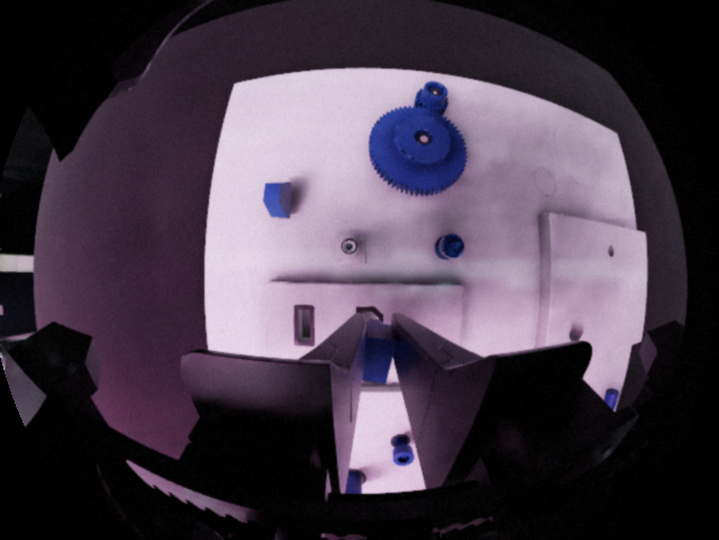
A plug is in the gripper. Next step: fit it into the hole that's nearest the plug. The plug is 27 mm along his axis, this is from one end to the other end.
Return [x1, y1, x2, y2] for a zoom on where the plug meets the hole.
[320, 270, 440, 390]
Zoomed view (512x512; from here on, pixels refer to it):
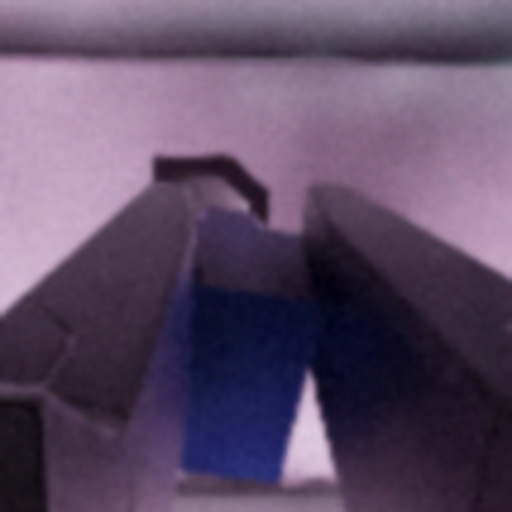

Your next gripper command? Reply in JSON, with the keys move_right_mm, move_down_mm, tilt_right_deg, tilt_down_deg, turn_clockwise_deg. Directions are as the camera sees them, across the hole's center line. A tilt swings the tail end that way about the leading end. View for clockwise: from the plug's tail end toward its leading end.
{"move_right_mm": -1.6, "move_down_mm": -0.2, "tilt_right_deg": -2, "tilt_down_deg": -11, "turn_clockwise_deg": 0}

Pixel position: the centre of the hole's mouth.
(209, 244)

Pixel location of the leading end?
(224, 274)

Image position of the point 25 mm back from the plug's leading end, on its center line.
(239, 381)

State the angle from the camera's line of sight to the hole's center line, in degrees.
13°

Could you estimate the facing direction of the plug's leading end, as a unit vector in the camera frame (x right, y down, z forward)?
[-0.01, -0.18, 0.98]

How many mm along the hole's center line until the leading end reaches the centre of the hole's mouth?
Unclear from nearly end-on: probably 9 to 25 mm. A side view would settle it.

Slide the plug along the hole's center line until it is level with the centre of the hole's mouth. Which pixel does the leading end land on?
(221, 245)

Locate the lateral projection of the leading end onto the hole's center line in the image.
(211, 273)
